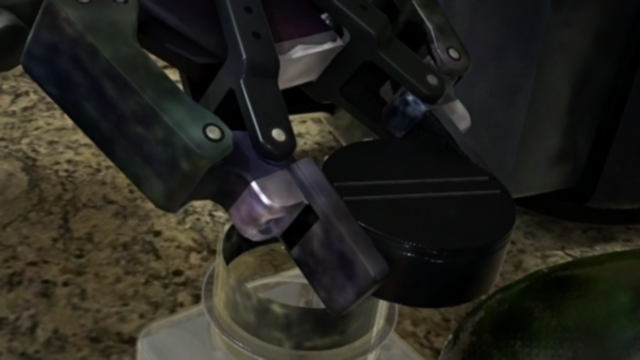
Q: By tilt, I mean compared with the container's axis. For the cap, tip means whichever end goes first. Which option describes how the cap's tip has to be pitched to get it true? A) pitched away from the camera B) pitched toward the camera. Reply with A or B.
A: A

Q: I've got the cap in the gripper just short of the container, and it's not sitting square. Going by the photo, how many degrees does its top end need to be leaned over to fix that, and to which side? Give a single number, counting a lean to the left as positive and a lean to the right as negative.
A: 2°

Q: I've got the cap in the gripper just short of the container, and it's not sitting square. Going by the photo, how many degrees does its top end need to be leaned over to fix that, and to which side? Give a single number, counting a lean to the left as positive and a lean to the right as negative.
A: 2°

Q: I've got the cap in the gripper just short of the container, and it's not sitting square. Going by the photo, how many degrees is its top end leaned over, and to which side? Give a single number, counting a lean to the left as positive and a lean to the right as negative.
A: -2°

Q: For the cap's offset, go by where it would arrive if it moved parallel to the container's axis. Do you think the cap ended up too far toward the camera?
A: No

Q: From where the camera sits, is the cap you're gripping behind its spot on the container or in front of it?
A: Behind

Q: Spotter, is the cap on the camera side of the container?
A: No

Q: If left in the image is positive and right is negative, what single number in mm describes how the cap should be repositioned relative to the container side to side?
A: +26.7 mm

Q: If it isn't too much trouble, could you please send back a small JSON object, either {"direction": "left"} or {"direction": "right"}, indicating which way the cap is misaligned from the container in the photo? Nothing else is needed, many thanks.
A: {"direction": "right"}

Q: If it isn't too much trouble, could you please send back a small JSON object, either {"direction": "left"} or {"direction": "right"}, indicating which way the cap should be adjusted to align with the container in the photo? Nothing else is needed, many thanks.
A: {"direction": "left"}
